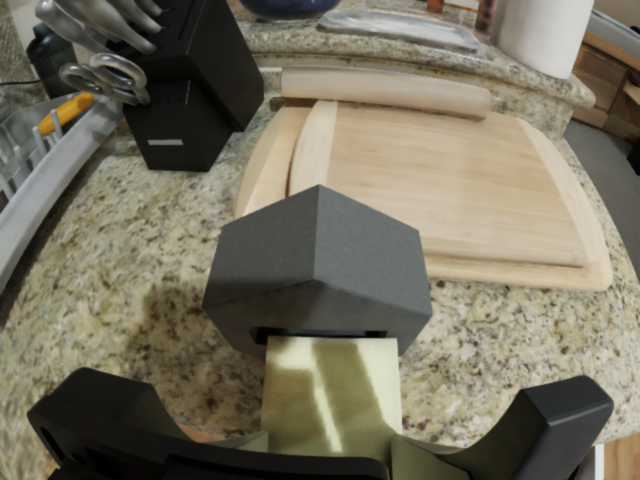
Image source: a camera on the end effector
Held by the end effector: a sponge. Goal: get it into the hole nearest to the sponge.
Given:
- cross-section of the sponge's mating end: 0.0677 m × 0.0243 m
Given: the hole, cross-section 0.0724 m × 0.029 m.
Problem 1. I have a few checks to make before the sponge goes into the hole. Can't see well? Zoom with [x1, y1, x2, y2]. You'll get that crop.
[190, 210, 460, 480]
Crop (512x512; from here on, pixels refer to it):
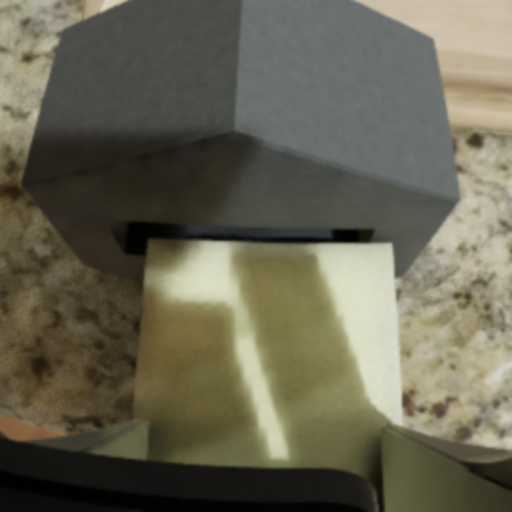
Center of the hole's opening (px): (240, 245)
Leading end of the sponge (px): (269, 254)
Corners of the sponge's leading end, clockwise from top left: (147, 235), (393, 241), (377, 267), (159, 262)
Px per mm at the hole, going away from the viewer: 1.2
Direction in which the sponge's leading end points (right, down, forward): [0.04, -0.79, 0.61]
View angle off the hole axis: 70.3°
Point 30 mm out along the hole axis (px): (235, 348)
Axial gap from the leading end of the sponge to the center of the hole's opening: 1.0 mm
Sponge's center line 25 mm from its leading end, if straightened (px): (267, 338)
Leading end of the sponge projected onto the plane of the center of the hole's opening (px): (269, 251)
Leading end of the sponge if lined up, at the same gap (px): (239, 248)
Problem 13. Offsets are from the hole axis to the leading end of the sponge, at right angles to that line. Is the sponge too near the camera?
No
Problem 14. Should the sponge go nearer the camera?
Yes
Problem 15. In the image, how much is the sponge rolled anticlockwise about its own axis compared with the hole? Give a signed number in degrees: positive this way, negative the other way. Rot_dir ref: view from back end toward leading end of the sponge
-0.1
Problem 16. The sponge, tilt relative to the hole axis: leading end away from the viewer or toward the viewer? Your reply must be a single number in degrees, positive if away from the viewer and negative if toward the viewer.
-0.5
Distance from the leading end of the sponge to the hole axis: 9.8 mm
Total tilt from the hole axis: 0.5°
